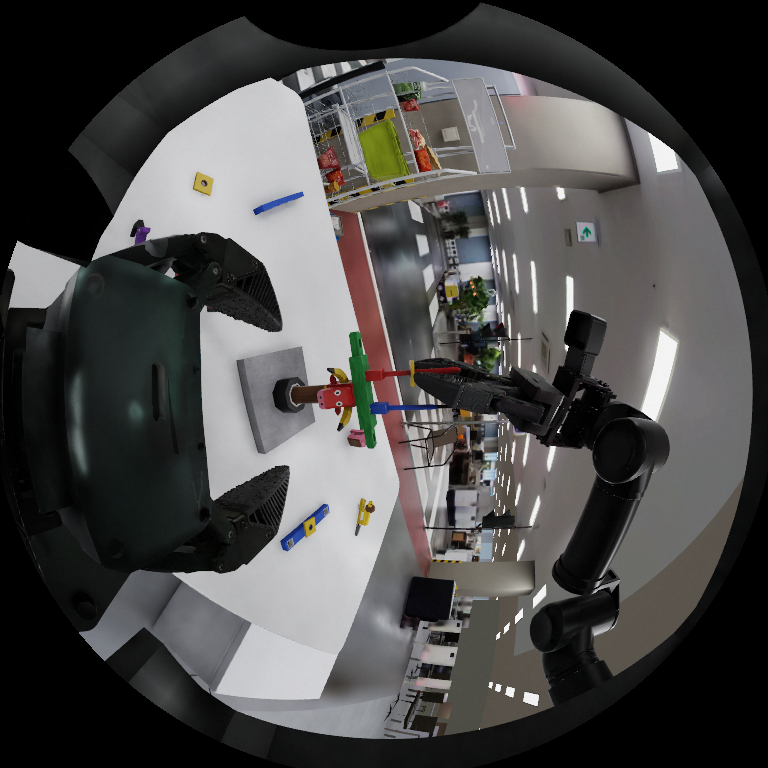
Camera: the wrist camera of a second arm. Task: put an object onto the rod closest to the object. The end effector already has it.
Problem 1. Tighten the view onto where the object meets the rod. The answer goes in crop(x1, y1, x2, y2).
crop(360, 330, 460, 430)
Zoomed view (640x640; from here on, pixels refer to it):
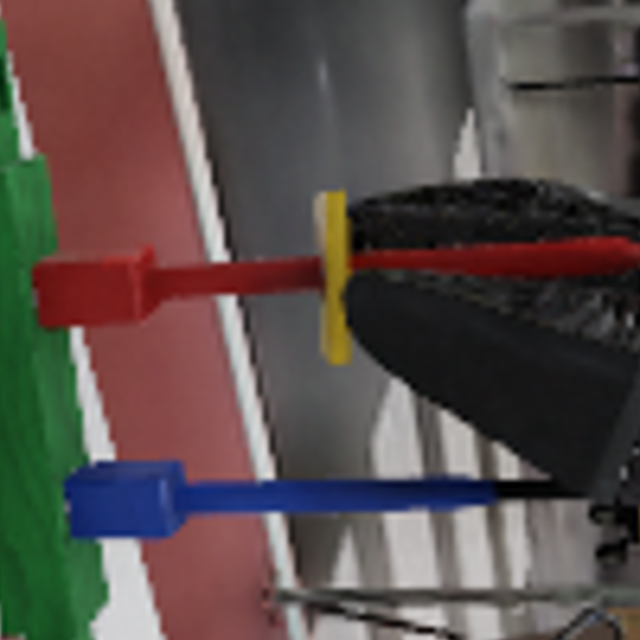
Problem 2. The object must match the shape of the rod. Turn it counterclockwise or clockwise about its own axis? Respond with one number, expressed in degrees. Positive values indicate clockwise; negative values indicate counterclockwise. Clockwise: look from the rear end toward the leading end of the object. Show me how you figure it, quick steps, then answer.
Across its leading end, its midline runs from (320, 193) to (324, 358)
Matched to the rod, that would run from (321, 194) to (323, 356)
So it's rolled about 11° clockwise
So: -11
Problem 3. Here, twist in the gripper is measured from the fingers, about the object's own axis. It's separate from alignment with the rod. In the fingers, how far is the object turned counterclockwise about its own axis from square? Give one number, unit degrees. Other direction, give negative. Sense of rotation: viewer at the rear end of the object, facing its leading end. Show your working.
Across its leading end, its midline runs from (320, 193) to (324, 358)
Square in the fingers, that would run from (321, 197) to (323, 352)
So it's rolled about 19° clockwise
So: -19
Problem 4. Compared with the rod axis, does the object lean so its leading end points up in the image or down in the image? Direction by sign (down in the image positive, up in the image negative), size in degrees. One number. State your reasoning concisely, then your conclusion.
Leading end at (322, 276)
10 mm back along its center line: (381, 274)
If it were straight, that would be at (380, 272)
The difference has a component of 2.0 px down in the image
At about 5.92 px/mm, that's 2.0 / 5.92 = 0.3 mm
Its rear end leans asin(0.3 / 10) = 2° that way, so its leading end points up in the image
So: -2
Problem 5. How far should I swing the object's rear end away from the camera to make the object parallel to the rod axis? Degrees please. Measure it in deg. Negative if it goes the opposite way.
-18
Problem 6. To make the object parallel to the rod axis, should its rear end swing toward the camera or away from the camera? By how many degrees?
18° toward
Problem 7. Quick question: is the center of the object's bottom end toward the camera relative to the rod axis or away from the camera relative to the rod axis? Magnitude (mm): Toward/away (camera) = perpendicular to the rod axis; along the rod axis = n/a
Can't tell exactly from this view: probably between 8.0 mm toward and 6.0 mm away. I'd look again from closer, or from another side.
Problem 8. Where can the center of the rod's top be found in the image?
(149, 284)
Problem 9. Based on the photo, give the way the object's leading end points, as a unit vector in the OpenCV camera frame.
[-1.00, 0.03, 0.04]
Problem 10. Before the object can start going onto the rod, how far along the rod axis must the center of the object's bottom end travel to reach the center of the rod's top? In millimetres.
32.0 mm
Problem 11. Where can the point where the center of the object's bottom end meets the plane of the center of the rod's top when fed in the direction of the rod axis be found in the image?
(146, 287)
